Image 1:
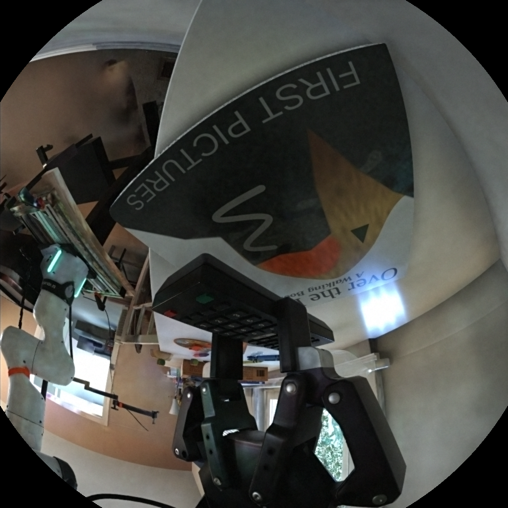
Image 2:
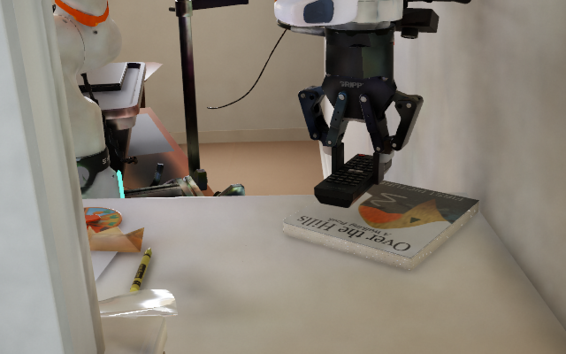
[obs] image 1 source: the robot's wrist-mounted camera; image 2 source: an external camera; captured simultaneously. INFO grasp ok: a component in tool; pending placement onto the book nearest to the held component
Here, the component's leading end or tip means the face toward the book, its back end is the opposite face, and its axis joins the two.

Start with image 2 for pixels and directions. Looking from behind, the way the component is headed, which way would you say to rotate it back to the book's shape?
Clockwise.
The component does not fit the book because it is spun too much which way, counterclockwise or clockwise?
counterclockwise
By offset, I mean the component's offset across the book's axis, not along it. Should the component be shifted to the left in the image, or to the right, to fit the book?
It should be shifted to the right.
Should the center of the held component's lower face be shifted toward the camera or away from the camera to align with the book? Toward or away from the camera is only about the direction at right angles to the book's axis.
toward
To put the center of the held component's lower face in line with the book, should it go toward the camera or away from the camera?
toward
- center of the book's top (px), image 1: [296, 250]
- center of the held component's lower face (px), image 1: [263, 307]
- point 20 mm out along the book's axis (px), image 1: [300, 278]
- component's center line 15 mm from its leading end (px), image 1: [264, 329]
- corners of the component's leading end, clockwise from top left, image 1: [165, 277], [206, 248], [325, 321], [290, 332]
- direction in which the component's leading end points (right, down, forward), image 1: [-0.01, -0.78, 0.63]
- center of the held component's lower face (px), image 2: [354, 187]
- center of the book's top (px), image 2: [382, 210]
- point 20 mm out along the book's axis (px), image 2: [383, 194]
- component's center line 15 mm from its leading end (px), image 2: [355, 175]
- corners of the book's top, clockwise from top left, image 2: [279, 221], [361, 175], [479, 200], [411, 257]
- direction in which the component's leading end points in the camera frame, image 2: [0.02, 0.94, 0.35]
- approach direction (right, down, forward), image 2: [0.03, 0.94, 0.34]
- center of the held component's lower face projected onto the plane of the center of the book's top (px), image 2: [354, 208]
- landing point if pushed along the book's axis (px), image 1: [263, 274]
